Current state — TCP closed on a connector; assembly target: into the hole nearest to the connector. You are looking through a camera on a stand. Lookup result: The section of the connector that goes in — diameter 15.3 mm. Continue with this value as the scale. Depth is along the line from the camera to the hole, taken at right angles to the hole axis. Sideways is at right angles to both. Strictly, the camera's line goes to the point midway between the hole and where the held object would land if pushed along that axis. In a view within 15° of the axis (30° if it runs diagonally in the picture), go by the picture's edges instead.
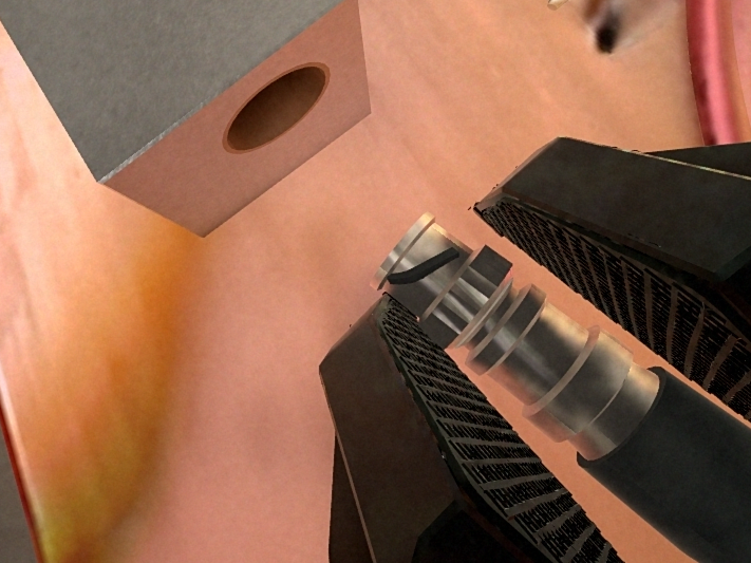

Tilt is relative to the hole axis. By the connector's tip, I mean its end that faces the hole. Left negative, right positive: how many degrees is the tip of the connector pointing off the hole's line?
-14°

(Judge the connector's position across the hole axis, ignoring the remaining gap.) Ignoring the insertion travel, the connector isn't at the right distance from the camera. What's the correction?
Move it farther from the camera.
